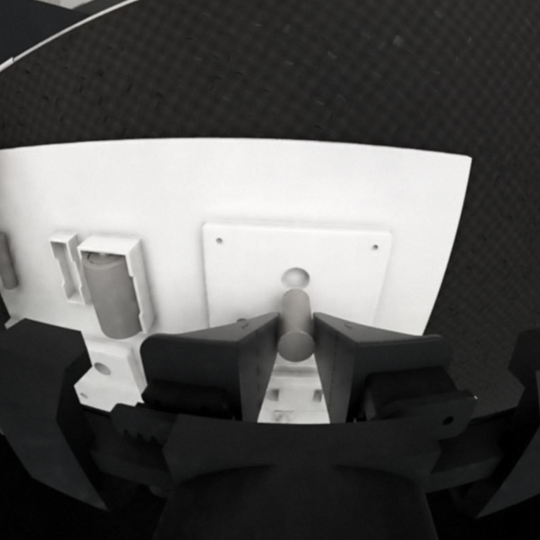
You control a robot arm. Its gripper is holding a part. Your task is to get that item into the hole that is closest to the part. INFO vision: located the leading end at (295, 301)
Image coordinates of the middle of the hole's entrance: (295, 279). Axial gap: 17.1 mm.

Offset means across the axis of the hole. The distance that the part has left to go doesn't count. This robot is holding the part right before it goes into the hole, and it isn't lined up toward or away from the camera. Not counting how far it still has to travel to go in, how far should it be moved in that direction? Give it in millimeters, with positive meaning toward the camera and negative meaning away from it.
+3.3 mm
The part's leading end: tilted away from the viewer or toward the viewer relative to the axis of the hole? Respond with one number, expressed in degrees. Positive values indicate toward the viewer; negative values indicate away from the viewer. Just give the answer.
-14
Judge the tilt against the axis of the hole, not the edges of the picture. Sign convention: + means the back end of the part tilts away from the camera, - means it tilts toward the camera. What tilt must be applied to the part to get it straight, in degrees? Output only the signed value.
+14
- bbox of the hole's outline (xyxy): [281, 267, 309, 291]
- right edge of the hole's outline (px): (309, 279)
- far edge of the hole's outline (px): (295, 291)
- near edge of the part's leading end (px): (295, 288)
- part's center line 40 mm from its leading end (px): (296, 336)
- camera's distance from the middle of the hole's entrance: 19.2 cm
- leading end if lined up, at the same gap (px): (296, 296)
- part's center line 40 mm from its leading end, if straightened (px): (296, 352)
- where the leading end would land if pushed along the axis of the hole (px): (295, 284)
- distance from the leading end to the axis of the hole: 3.3 mm
